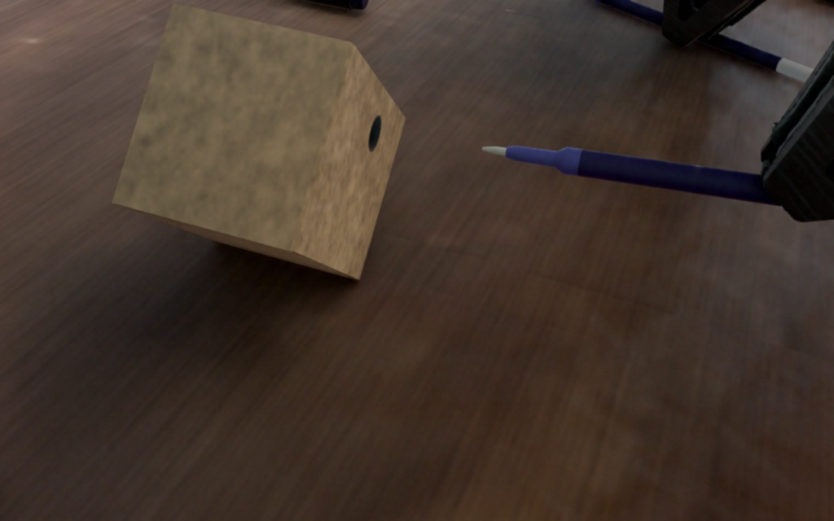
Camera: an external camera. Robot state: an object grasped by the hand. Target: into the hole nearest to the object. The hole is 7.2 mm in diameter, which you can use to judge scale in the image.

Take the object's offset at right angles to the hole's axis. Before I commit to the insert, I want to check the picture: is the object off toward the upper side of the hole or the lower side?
It's off toward the upper side in the picture.

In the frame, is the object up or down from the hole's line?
It's up from the line in the frame.

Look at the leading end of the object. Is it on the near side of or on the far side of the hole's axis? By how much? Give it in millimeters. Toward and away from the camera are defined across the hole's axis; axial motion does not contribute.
near side, 3.1 mm

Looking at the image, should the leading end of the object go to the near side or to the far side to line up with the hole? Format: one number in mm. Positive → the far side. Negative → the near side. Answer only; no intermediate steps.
3.1

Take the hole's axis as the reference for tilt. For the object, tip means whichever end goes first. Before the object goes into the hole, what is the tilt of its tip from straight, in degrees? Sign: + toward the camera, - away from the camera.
-3°

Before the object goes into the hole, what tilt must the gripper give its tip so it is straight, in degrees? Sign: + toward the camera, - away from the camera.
+3°

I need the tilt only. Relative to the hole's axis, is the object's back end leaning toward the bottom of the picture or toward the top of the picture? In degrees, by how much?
up, 5°

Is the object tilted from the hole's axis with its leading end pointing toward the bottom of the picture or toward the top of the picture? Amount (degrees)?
down, 5°

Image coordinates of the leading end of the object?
[482, 148]

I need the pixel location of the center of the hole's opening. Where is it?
[375, 133]

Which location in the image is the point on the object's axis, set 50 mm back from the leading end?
[737, 185]

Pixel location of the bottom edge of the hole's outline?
[371, 150]

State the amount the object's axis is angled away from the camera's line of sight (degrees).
78°

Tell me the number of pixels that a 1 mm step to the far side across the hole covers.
1.3

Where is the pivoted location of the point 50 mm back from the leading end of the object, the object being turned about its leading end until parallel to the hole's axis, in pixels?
[731, 207]

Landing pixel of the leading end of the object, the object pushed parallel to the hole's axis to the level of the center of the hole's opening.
[373, 122]

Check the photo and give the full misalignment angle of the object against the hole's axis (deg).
6°
